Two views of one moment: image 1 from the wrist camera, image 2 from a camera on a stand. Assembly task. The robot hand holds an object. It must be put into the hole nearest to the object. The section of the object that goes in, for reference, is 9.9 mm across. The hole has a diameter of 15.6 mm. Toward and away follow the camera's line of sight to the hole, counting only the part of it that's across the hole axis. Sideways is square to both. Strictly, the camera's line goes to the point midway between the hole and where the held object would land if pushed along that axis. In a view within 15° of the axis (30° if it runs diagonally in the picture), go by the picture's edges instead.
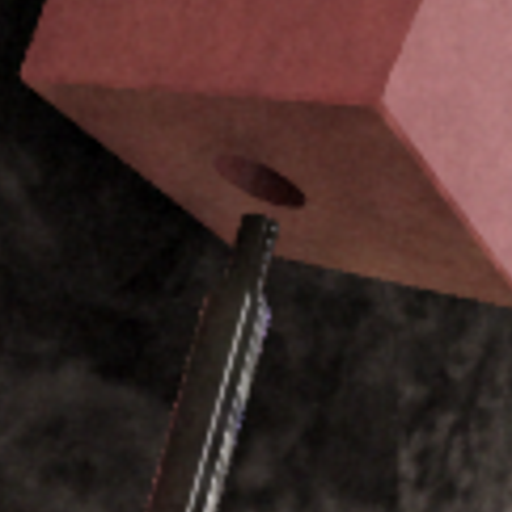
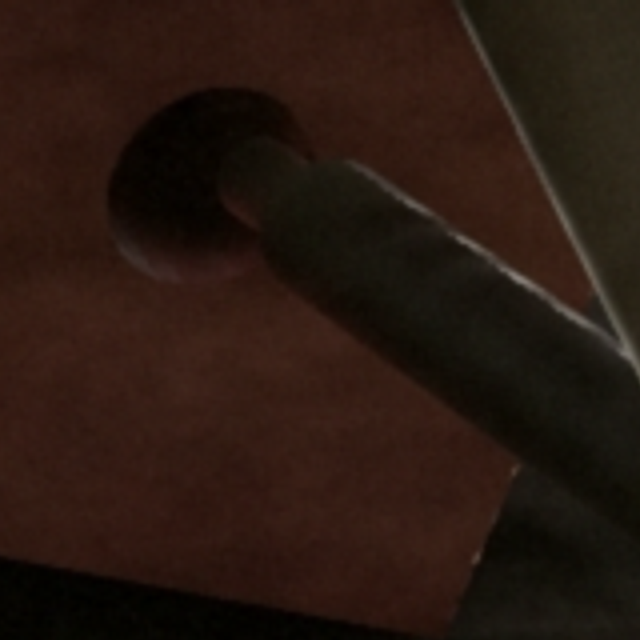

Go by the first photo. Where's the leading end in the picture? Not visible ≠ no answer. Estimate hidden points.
(260, 223)
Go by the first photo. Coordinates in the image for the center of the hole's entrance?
(258, 181)
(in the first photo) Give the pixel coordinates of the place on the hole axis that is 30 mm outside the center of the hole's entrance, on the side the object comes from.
(182, 369)
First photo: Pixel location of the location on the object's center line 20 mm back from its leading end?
(224, 351)
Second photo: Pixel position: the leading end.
(256, 177)
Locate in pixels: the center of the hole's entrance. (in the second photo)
(211, 186)
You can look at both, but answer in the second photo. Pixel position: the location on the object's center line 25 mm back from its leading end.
(393, 276)
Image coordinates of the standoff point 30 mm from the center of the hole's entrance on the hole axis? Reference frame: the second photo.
(359, 388)
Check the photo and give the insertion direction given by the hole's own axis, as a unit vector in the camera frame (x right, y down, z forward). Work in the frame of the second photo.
[-0.35, -0.51, 0.79]
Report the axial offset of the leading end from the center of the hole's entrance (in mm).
6.0
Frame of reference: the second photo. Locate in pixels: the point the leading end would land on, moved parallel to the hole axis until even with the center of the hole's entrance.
(227, 138)
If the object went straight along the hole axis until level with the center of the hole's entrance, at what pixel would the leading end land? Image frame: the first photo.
(276, 183)
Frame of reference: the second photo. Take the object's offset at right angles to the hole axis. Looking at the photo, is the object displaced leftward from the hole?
No
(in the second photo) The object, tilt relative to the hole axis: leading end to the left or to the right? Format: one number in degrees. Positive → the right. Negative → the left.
-8
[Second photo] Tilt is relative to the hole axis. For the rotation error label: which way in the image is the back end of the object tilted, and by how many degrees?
Right, 8°
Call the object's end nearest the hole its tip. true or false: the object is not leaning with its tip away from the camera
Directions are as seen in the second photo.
false
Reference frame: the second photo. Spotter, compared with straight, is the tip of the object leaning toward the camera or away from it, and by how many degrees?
Away from the camera, 9°
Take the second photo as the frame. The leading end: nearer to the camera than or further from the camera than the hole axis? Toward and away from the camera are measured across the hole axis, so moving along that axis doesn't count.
Nearer
